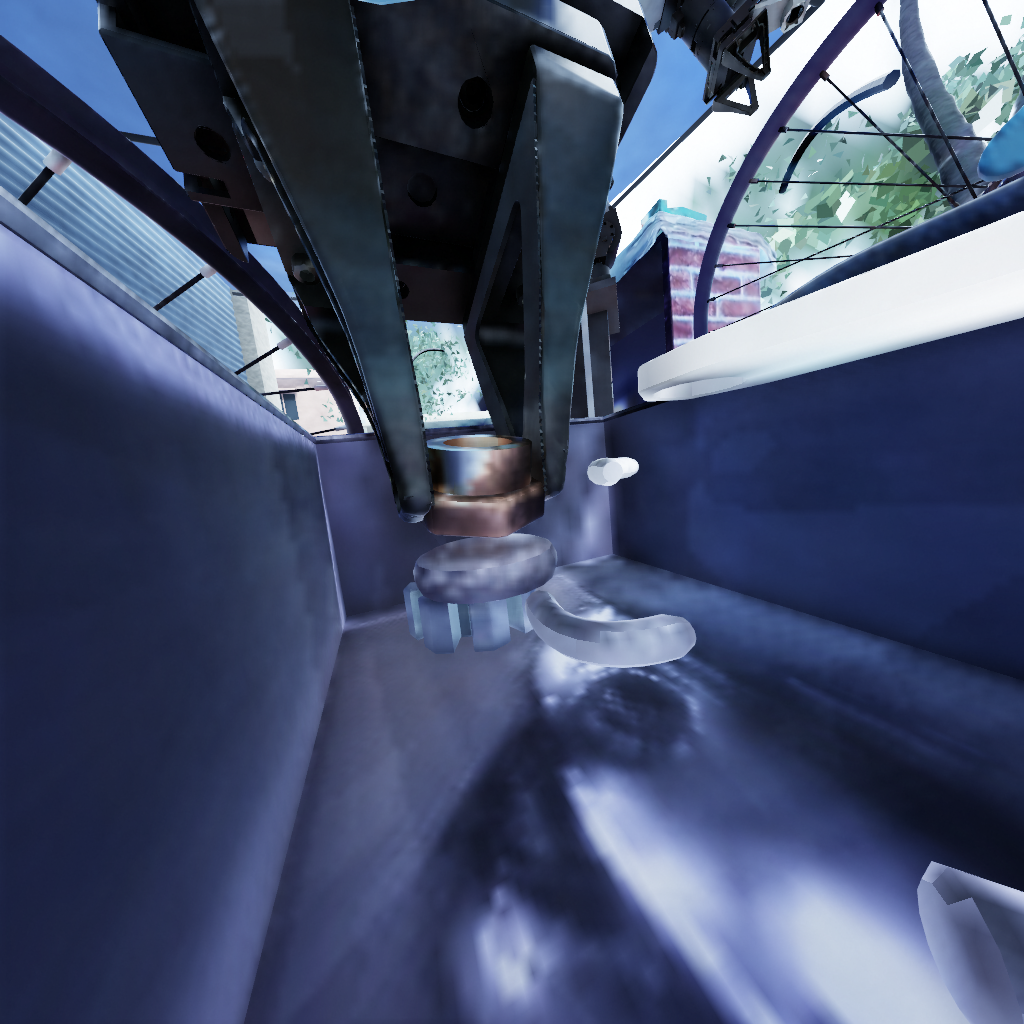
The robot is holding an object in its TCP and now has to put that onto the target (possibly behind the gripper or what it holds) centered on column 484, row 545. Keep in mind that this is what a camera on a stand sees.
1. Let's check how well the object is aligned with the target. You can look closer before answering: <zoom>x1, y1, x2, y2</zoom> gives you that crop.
<zoom>350, 420, 600, 670</zoom>
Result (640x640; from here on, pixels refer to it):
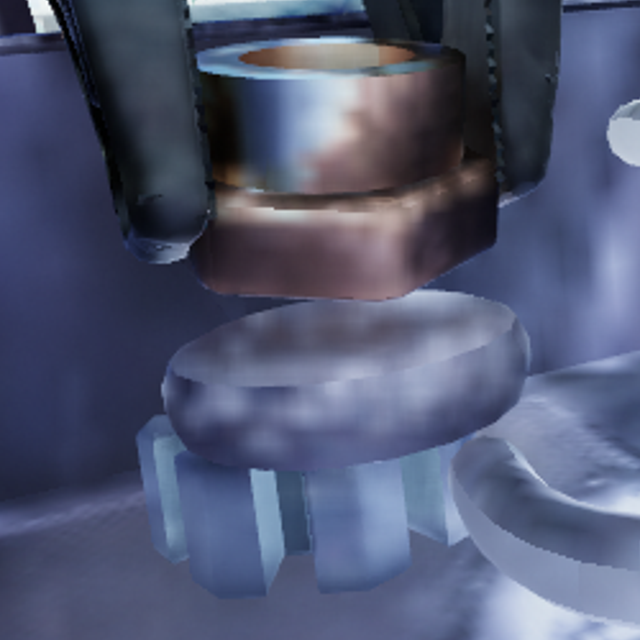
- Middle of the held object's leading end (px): [335, 242]
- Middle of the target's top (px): [345, 321]
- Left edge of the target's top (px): [170, 343]
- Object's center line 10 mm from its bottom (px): [330, 129]
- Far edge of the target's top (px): [341, 290]
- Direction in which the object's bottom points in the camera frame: [0.00, 0.93, 0.36]
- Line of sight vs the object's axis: 69°
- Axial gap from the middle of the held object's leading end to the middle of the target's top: 7.1 mm

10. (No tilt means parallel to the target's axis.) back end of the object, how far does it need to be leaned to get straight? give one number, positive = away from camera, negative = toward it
+14°

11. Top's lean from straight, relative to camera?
14° toward the camera.

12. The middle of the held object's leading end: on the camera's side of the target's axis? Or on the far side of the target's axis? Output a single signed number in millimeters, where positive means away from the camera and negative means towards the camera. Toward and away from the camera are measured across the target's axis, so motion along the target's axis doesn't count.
-0.4

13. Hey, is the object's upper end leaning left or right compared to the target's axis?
Right

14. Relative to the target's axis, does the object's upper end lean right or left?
Right
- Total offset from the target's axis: 0.4 mm
